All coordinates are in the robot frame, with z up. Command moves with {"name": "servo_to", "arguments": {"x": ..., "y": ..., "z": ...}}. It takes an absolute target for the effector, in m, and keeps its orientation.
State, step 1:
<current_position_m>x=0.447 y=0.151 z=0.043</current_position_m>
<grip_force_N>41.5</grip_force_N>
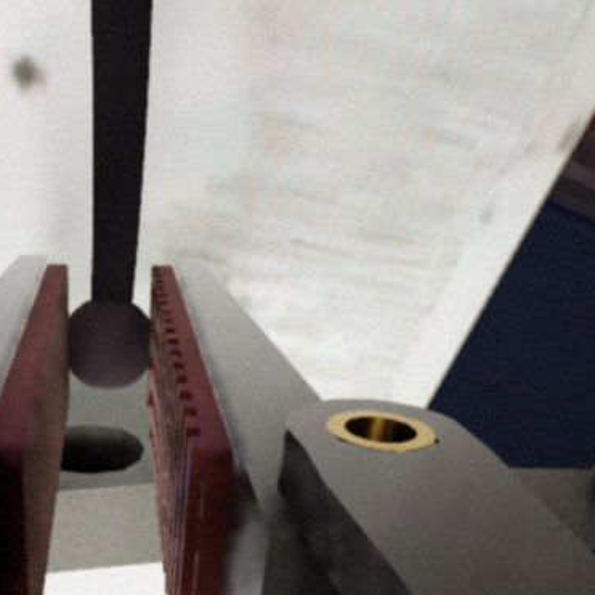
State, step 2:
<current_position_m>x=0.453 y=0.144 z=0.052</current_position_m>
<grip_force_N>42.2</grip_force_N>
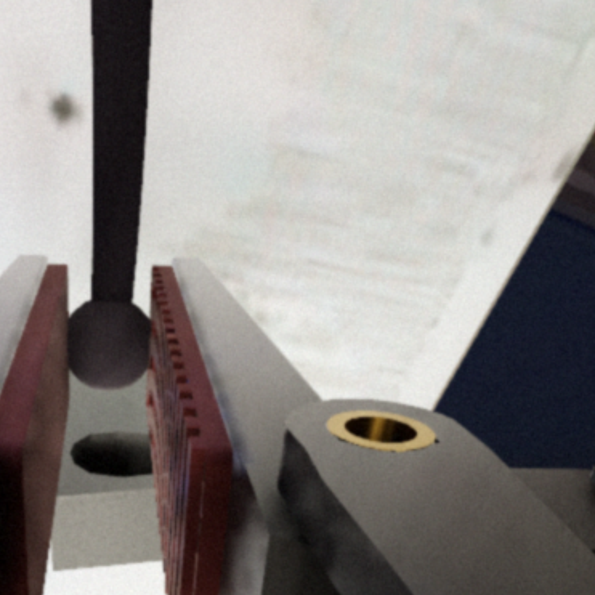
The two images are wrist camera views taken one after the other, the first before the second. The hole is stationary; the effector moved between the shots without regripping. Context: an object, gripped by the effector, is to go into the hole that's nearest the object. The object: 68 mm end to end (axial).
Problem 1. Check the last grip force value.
42.2 N
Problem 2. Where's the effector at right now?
x=0.453 y=0.144 z=0.052
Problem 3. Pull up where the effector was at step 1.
x=0.447 y=0.151 z=0.043
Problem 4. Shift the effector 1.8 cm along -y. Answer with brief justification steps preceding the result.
Now at x=0.453 y=0.144 z=0.052
Move by x=0.000 y=-0.018 z=0.000
x: 0.453 + 0.000 = 0.453
y: 0.144 - 0.018 = 0.126
z: 0.052 + 0.000 = 0.052
=> {"name": "servo_to", "arguments": {"x": 0.453, "y": 0.126, "z": 0.052}}
